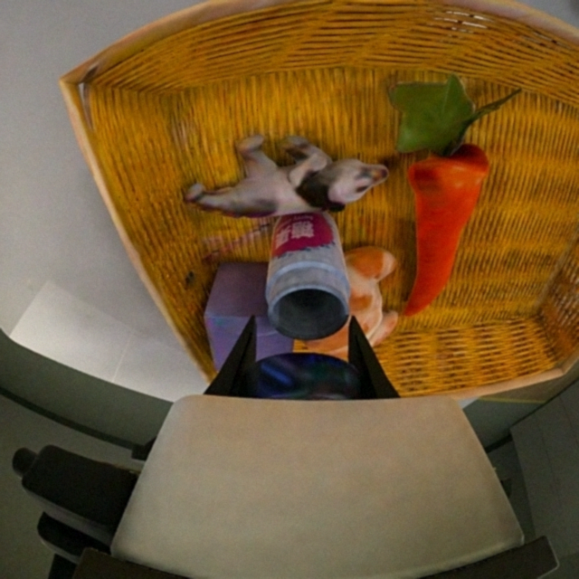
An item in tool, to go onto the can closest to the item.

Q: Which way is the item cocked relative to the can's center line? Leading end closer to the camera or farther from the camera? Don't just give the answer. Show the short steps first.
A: If it were straight, the item would be seen about 60° from end-on
It's seen about 64° from end-on
Its rear end leans 64 - 60 = 4° farther from the camera, so its leading end points closer to the camera
=> Closer

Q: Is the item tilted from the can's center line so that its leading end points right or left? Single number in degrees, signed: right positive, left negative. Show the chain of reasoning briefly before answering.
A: Leading end at [302, 380]
10 mm back along its center line: [301, 402]
If it were straight, that would be at [302, 401]
The difference has a component of 0.5 px left
At about 2.42 px/mm, that's 0.5 / 2.42 = 0.2 mm
Its rear end leans asin(0.2 / 10) = 1° that way, so its leading end points right
=> 1

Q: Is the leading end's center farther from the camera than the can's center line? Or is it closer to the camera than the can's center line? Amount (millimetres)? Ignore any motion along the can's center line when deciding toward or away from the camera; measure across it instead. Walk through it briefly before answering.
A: Leading end at [302, 380], can at [308, 315]
Gap along the axis ≈ 33.0 mm
Pushed straight on, it lands at [301, 323]
Its miss has a component of 7.5 px farther from the camera
Scale that way ≈ 1.35 px/mm
Offset = 7.5 / 1.35 = 5.6 mm
=> Farther, 5.6 mm

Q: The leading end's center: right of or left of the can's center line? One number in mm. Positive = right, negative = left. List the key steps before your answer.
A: Leading end at [302, 380], can at [308, 315]
Gap along the axis ≈ 33.0 mm
Pushed straight on, it lands at [301, 323]
Its miss has a component of 7.3 px left
Scale that way ≈ 2.02 px/mm
Offset = 7.3 / 2.02 = 3.6 mm
=> -3.6
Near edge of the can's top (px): [308, 284]
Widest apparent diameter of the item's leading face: 115 px
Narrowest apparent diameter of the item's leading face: 50 px
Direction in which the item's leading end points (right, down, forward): [0.04, -0.73, 0.68]
